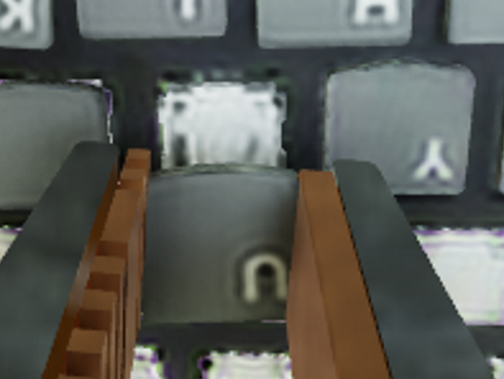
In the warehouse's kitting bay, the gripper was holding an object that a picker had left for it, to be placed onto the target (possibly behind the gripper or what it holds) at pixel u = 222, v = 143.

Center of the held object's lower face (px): (219, 239)
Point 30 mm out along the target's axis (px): (208, 314)
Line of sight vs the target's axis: 25 degrees
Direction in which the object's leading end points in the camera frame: [0.07, -0.28, 0.96]
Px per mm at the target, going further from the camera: 8.2
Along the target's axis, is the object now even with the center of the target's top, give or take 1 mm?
No
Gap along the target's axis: 15 mm
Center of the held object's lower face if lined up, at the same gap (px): (217, 212)
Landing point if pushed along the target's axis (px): (224, 166)
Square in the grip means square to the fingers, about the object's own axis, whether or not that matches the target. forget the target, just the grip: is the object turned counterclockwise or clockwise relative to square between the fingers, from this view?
counterclockwise
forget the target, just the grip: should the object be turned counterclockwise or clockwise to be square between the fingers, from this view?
clockwise
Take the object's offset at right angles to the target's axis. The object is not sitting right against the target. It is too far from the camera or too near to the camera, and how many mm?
Too far from the camera, by 3 mm.
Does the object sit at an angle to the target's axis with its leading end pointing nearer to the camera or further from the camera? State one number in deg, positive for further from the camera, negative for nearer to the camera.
+6
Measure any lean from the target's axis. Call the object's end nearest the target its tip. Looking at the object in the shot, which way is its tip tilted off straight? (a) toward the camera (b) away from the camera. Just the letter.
b
